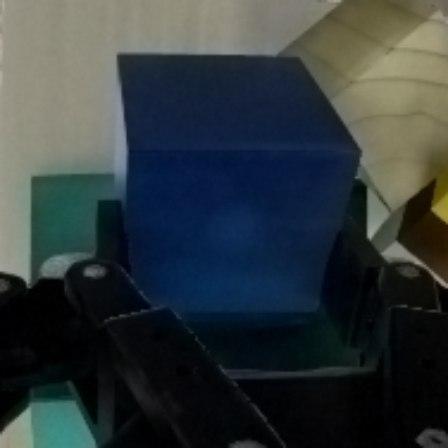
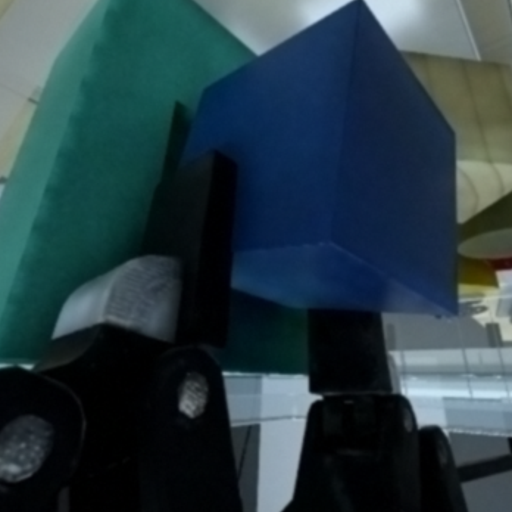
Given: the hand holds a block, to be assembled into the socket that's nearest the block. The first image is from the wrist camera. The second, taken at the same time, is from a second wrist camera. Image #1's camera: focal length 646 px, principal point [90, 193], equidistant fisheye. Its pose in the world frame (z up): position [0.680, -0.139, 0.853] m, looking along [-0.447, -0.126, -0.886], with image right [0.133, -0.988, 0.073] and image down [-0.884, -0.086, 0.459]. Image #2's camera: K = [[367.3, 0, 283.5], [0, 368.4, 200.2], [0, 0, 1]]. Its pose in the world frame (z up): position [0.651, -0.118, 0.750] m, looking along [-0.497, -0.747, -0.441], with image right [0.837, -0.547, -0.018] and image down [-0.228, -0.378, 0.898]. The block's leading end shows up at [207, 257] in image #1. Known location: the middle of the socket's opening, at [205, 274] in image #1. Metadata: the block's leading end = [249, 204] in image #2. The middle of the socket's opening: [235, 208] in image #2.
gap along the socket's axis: 6.3 mm
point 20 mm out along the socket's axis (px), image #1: [211, 215]
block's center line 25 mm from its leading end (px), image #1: [217, 186]
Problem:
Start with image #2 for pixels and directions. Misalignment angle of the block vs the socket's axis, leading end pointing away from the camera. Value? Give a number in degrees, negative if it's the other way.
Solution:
+5.3
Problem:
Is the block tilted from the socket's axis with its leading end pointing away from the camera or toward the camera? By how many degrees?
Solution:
away, 5.3°
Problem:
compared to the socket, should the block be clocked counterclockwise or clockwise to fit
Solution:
counterclockwise
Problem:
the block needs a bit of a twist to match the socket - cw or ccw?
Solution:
ccw
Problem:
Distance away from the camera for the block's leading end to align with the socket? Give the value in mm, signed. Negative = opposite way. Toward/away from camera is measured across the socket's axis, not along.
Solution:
+0.2
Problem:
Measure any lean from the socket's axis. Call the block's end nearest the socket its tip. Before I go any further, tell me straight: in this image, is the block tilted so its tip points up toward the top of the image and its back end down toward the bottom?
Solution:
Yes
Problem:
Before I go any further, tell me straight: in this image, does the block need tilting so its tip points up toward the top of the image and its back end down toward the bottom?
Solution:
No
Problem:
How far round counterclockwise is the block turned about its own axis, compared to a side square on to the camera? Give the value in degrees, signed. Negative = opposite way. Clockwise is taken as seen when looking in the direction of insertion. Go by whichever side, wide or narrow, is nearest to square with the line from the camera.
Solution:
-32.4
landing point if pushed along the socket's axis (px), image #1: [205, 275]
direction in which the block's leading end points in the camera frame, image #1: [0.01, 0.81, 0.58]
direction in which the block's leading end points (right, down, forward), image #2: [-0.74, 0.15, 0.66]
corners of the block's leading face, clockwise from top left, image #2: [203, 88], [312, 170], [290, 307], [147, 259]
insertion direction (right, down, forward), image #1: [0.00, 0.89, 0.46]
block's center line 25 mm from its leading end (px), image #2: [314, 190]
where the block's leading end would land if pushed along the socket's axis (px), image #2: [235, 209]
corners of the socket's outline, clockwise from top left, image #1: [106, 233], [264, 225], [319, 322], [125, 338]
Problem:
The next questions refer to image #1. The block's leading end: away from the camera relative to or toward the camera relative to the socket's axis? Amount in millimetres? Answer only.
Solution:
toward, 0.4 mm
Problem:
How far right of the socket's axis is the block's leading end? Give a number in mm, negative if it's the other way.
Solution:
+0.2
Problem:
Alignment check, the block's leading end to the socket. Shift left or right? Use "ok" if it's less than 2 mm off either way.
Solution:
ok
